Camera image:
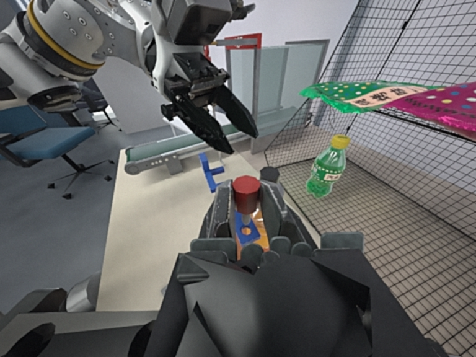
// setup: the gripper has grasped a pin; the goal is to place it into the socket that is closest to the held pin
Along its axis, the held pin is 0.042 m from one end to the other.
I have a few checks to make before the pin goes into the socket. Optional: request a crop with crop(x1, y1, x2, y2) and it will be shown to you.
crop(200, 160, 300, 260)
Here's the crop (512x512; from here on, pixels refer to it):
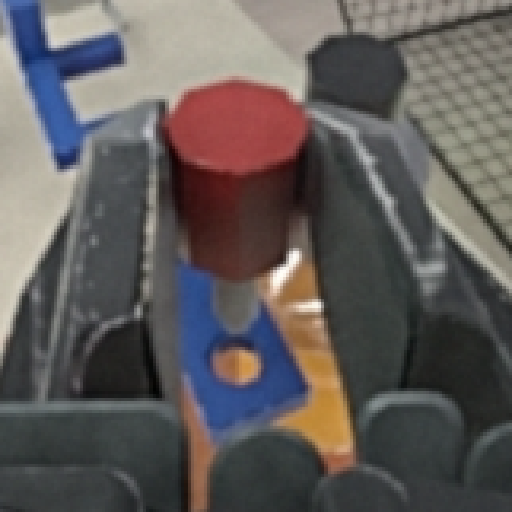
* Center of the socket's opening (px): (236, 356)
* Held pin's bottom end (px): (235, 322)
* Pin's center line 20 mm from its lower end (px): (236, 239)
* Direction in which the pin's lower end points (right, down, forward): [0.03, 0.78, 0.62]
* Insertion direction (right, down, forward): [0.03, 0.73, 0.68]
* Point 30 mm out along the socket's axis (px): (237, 252)
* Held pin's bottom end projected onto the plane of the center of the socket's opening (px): (235, 357)
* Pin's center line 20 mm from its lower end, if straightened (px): (236, 248)

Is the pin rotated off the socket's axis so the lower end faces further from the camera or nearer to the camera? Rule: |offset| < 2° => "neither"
Nearer
